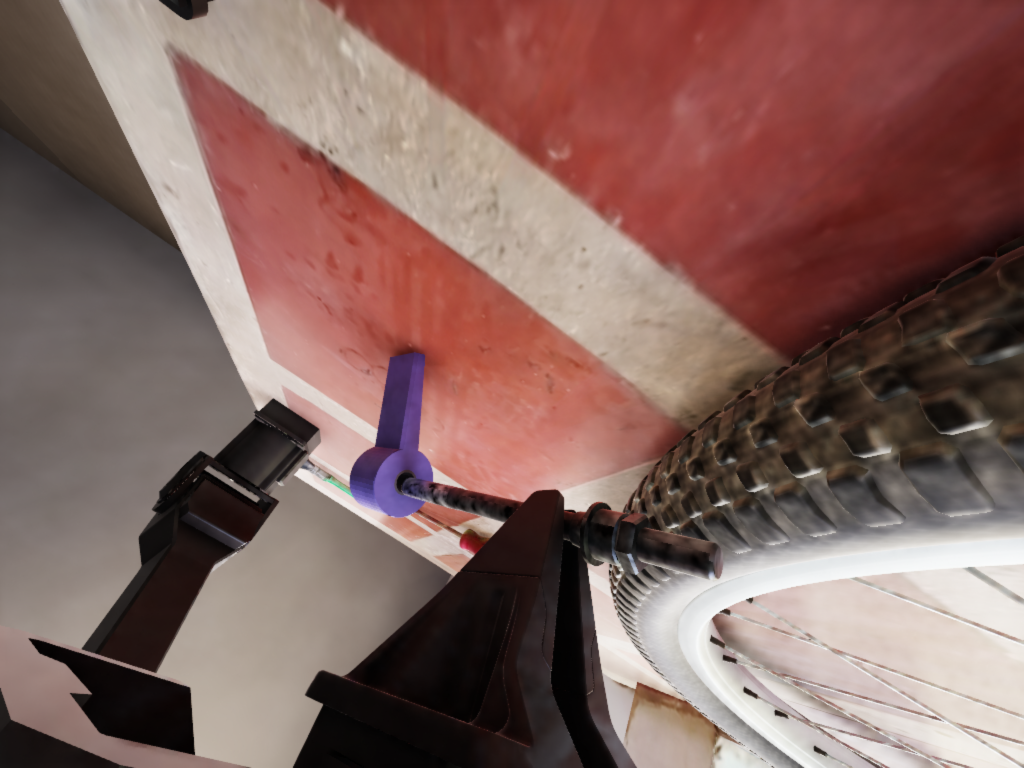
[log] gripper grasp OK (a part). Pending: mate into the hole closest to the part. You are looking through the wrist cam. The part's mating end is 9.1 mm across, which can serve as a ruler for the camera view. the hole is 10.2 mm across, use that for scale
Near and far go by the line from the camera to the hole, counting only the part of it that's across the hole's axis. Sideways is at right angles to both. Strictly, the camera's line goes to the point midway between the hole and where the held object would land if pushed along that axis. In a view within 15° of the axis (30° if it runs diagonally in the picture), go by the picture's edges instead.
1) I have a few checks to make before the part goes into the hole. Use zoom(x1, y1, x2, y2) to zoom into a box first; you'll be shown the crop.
zoom(380, 440, 480, 540)
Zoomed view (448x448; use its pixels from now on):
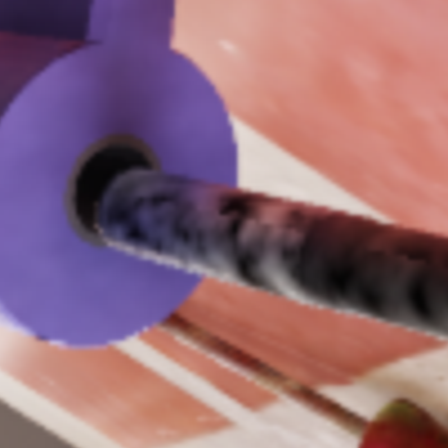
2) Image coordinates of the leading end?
[127, 208]
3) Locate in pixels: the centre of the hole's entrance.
[114, 190]
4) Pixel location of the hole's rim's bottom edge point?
[101, 237]
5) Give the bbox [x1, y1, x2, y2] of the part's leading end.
[91, 167, 163, 249]
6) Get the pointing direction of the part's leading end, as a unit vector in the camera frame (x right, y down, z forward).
[-0.73, 0.05, 0.69]
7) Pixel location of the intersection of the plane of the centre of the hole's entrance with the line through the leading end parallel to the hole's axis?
[122, 207]
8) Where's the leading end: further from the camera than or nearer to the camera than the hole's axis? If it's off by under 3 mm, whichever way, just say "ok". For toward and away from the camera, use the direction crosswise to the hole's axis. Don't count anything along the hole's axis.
ok
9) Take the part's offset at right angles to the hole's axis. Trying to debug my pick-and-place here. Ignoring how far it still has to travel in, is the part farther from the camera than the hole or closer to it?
Farther
